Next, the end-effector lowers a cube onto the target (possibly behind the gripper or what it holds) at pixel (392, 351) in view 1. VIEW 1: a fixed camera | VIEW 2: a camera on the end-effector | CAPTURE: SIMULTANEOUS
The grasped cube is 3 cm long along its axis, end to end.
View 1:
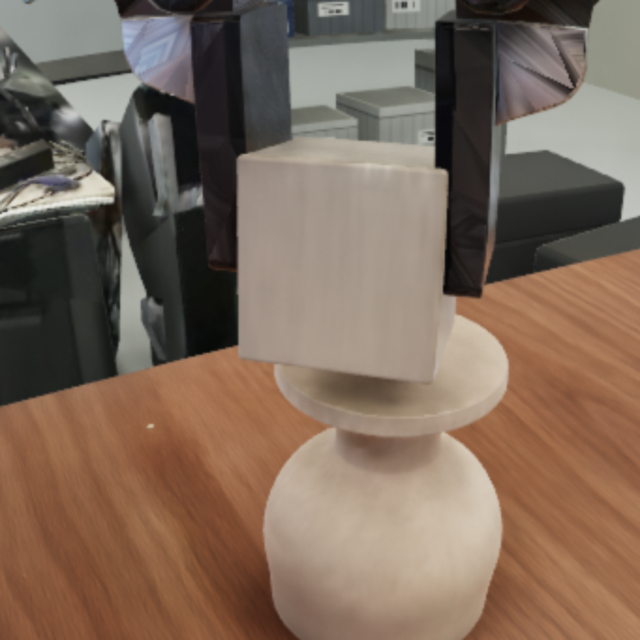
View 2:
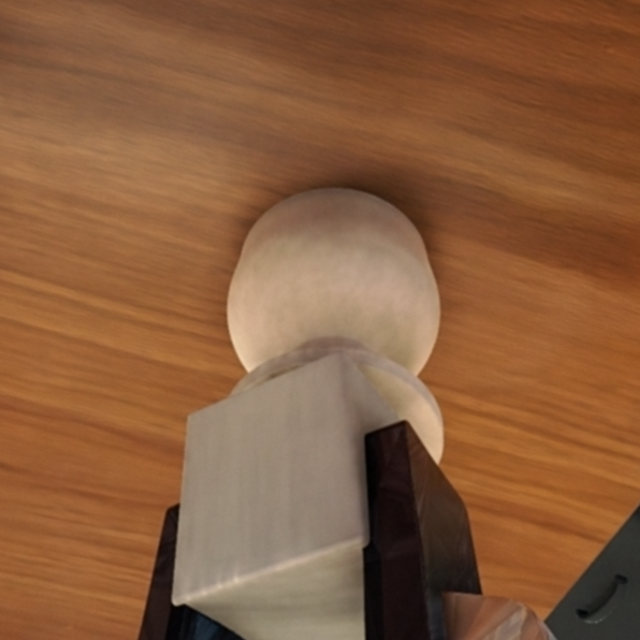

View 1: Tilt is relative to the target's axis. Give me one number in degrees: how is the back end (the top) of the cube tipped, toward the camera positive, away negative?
-9°
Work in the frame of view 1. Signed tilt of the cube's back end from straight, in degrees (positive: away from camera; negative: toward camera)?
+9°
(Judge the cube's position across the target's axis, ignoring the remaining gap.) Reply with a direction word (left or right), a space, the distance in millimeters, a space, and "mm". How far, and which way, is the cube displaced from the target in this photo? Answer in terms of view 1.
left 6.2 mm
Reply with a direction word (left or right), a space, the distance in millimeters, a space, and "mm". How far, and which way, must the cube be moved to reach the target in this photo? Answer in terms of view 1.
right 6.2 mm
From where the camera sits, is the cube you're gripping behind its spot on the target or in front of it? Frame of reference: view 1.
In front
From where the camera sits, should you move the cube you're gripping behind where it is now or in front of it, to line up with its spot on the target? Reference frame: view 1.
Behind
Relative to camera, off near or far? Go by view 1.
Near
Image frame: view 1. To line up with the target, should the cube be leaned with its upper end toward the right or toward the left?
Its upper end should be leaned toward the left.
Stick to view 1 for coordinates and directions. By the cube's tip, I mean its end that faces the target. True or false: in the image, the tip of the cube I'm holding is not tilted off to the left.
False
